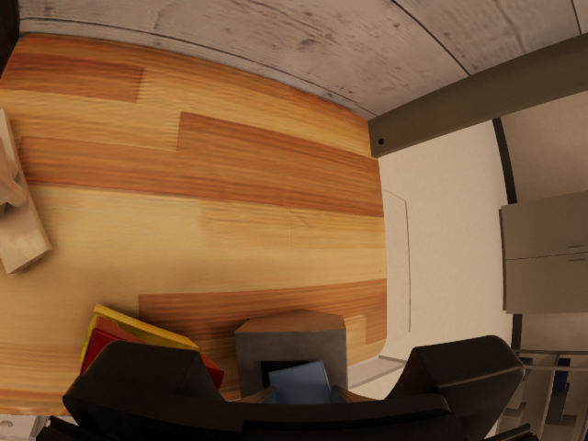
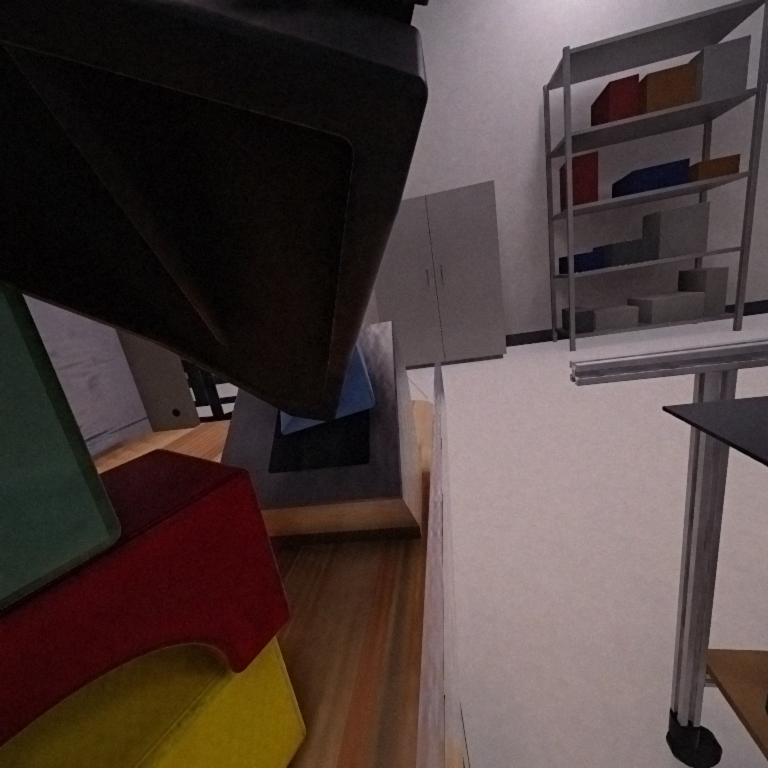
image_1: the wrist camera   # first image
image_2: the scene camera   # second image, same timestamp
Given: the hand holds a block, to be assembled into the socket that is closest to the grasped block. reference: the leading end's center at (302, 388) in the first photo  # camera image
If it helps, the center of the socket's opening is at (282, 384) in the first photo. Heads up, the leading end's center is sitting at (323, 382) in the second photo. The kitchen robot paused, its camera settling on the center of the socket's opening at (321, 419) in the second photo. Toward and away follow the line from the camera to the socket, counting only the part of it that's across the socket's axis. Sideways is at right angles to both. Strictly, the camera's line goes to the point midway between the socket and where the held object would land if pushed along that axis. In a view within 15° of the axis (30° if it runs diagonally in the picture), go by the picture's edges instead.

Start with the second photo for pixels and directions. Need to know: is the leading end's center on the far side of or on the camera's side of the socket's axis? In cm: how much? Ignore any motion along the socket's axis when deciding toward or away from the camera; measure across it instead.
0.9 cm to the far side
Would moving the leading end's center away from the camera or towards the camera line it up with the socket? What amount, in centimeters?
0.9 cm towards
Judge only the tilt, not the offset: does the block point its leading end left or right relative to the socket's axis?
left
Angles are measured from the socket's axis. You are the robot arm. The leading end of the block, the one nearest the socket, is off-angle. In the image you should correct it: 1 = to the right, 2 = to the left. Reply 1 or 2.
1
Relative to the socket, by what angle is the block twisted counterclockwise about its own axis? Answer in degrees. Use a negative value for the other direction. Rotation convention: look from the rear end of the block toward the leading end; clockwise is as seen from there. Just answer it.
12
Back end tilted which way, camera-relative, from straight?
Away from the camera.
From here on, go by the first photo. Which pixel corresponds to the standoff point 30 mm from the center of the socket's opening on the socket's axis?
(272, 409)
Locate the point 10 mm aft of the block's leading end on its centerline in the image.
(301, 396)
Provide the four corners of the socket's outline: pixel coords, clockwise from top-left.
(253, 360), (308, 360), (311, 406), (257, 406)
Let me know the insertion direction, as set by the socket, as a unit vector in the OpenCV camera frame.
[0.11, 0.12, 0.99]
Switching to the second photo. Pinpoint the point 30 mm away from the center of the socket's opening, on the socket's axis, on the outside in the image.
(274, 360)
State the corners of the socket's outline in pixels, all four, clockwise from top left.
(282, 384), (369, 371), (369, 463), (267, 473)
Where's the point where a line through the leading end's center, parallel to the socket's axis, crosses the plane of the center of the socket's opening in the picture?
(327, 387)
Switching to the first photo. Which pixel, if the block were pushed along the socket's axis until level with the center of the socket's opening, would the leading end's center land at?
(302, 386)
